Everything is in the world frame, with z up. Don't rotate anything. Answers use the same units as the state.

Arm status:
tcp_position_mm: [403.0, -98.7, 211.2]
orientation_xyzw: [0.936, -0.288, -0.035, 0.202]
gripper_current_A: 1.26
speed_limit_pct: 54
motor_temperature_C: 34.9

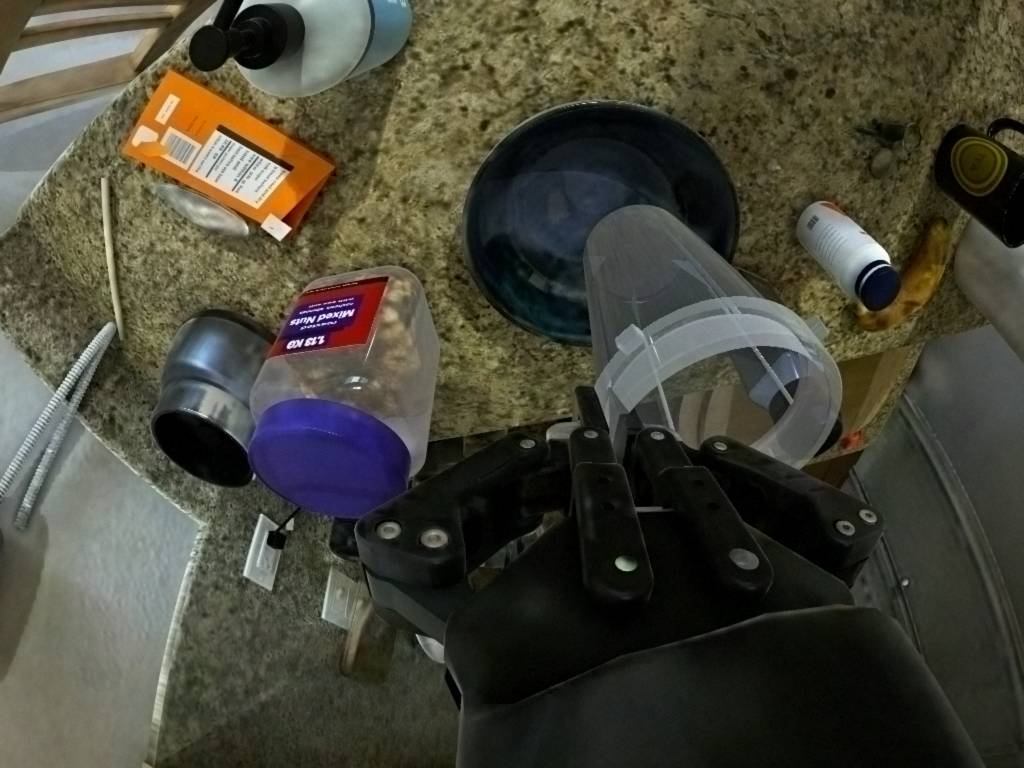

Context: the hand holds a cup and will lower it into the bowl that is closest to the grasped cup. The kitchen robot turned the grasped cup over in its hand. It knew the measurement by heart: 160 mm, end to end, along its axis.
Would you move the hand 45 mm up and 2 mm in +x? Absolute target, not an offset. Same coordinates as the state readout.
[405.0, -98.7, 256.2]
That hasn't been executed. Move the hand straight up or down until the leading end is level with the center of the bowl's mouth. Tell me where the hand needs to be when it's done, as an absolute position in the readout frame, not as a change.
[403.0, -98.7, 207.4]
